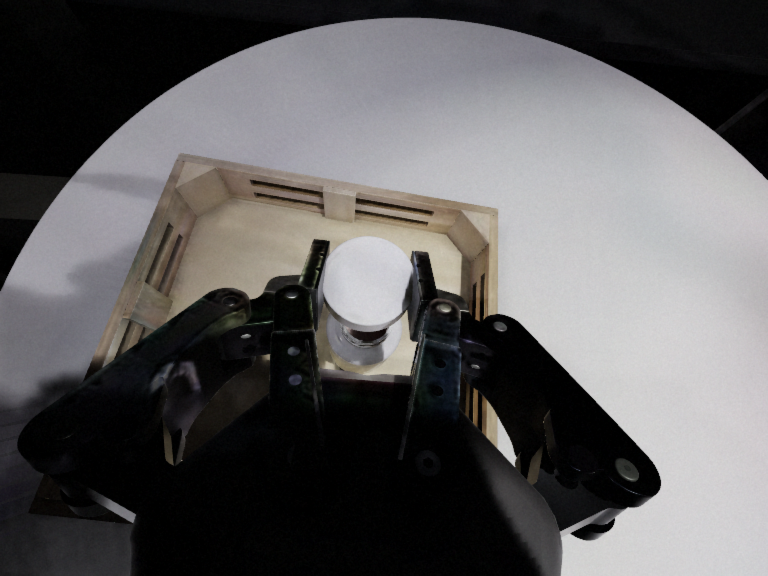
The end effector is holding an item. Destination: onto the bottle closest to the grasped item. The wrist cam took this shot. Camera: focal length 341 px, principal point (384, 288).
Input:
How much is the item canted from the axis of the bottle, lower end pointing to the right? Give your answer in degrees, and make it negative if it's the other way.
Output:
0

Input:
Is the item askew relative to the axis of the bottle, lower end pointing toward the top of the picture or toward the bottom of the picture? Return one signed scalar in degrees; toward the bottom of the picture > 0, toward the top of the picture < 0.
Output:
-2

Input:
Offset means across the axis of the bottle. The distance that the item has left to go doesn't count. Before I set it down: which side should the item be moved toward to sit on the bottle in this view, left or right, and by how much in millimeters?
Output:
Right, 5.1 millimeters

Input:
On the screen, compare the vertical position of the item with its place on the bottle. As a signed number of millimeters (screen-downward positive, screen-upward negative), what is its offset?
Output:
+6.7 mm

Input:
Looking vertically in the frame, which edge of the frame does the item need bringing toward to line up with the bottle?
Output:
The top edge
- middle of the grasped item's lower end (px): (367, 287)
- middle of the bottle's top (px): (367, 317)
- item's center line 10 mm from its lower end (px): (368, 279)
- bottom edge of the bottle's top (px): (366, 344)
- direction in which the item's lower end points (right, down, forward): [-0.11, 0.31, 0.94]
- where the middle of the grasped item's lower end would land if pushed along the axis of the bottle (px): (359, 327)
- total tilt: 2°
